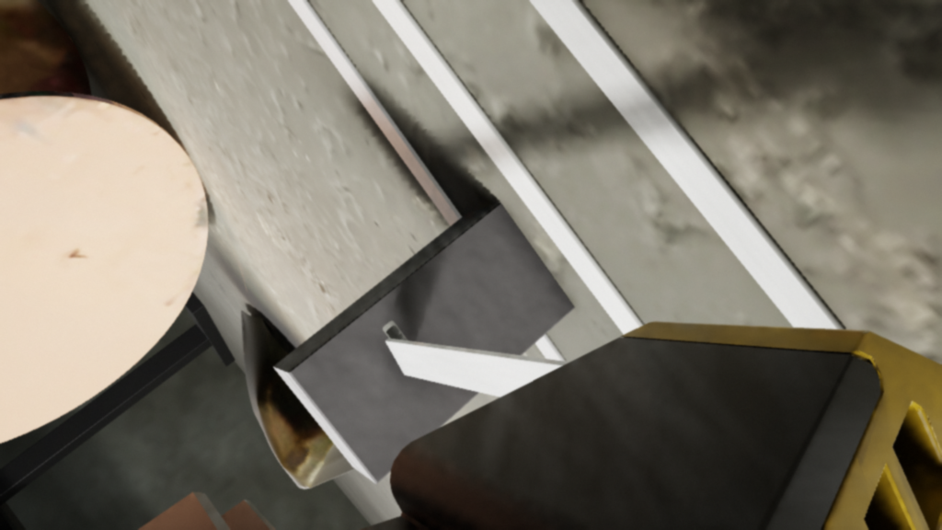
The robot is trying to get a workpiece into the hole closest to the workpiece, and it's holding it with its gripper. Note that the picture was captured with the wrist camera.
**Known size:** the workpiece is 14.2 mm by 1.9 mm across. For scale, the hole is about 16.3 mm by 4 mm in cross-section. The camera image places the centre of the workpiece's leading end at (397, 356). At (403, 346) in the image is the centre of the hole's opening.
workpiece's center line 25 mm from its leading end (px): (425, 361)
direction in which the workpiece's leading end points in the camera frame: [-0.44, 0.03, 0.90]
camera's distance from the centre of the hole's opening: 29.6 cm
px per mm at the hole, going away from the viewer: 2.7
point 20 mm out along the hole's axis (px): (420, 348)
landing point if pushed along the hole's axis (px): (393, 356)
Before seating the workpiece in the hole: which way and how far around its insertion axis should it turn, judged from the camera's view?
counterclockwise 7°
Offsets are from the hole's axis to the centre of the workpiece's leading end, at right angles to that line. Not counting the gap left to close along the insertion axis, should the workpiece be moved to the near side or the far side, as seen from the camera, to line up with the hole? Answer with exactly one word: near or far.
far
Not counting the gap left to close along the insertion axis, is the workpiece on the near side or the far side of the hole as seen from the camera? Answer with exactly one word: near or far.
near
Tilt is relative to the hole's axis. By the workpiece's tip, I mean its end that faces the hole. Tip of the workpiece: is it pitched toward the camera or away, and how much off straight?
Toward, 5°
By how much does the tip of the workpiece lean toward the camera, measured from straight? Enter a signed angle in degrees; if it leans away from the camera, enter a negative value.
5°
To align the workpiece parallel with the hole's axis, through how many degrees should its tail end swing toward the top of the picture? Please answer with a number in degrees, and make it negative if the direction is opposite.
1
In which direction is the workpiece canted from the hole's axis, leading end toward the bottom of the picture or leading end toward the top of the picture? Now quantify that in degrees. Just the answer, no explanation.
1° up
